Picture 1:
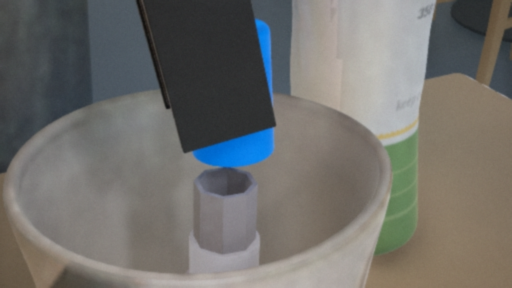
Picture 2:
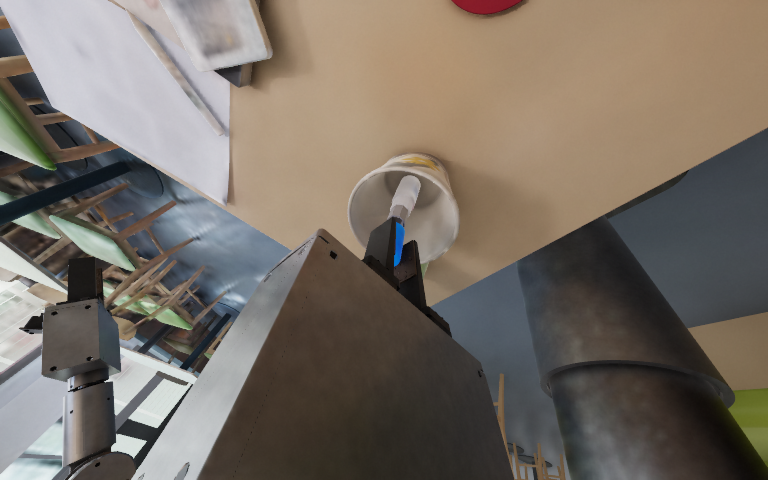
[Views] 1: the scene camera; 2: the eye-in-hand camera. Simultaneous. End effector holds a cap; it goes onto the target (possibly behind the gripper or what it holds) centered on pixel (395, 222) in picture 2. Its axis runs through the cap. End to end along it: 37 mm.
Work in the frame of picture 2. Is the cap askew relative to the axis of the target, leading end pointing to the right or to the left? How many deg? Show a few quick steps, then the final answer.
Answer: Leading end at x=392, y=231
10 mm back along its center line: x=391, y=237
If it were straight, that would be at x=390, y=237
The difference has a component of 0.9 px to the right
At about 1.06 px/mm, that's 0.9 / 1.06 = 0.8 mm
Its back end leans asin(0.8 / 10) = 5° that way, so its leading end points to the left
=> 5° left
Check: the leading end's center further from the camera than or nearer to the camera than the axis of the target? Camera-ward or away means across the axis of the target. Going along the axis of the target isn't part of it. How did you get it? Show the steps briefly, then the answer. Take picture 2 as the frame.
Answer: Picture 2: leading end at x=392, y=231, target at x=395, y=222
Picture 1: leading end at x=233, y=149, target at x=225, y=182
Let g be the gap along the axis, d the offset away from picture 2's camera, and s the offset to the right in picture 2
s ≈ 0.2 mm
In picture 2 it looks 8.5 mm out along the axis: 0.63 g + 0.77 d = 8.5
In picture 1 it looks 9.5 mm out along the axis: 0.87 g + 0.36 d + 0.34 s = 9.5
Solving: g = 9.5 mm, d = 3.3 mm
=> Further
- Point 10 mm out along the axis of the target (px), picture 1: x=226, y=152
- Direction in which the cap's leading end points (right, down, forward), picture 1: [0.04, 0.91, 0.42]
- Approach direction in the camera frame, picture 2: [0.26, -0.65, 0.72]
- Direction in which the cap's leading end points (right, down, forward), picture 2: [0.18, -0.67, 0.72]
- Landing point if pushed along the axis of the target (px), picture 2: x=395, y=225
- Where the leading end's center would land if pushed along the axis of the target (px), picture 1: x=232, y=178
